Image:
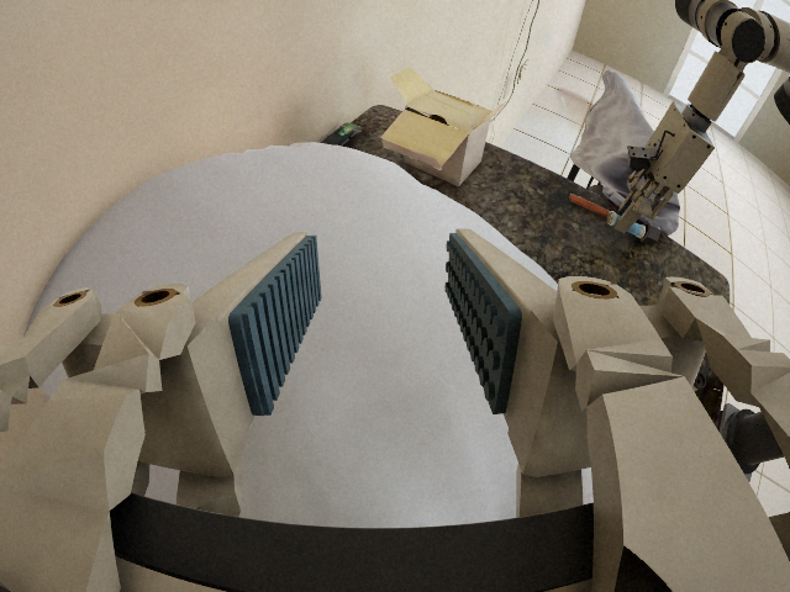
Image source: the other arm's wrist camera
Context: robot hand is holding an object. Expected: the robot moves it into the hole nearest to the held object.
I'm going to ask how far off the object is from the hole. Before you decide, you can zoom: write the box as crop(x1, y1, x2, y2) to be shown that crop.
crop(580, 140, 710, 270)
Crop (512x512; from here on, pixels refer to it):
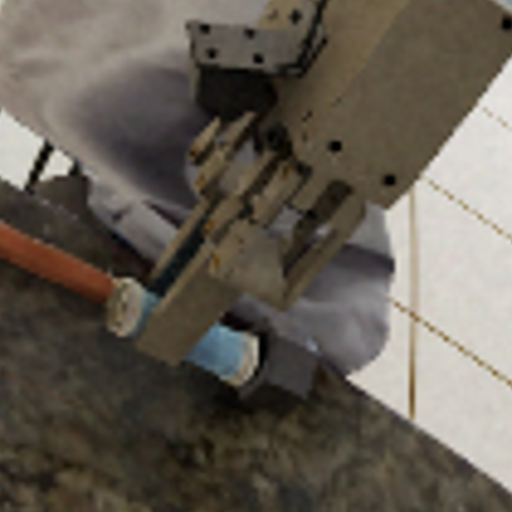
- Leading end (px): (244, 361)
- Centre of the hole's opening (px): (254, 356)
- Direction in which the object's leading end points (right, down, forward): [0.95, 0.30, -0.08]
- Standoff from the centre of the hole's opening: 3 mm
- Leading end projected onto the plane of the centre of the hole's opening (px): (250, 364)
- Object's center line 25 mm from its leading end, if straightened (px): (191, 338)

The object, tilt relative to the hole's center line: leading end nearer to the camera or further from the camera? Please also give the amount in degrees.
6° further

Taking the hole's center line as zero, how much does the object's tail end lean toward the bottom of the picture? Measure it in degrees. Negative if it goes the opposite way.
-1

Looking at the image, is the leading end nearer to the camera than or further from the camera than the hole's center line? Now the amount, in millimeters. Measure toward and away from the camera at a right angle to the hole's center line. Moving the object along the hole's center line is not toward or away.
Can't tell exactly from this view: probably between 5 mm nearer and 15 mm further. A closer look or another angle would help.
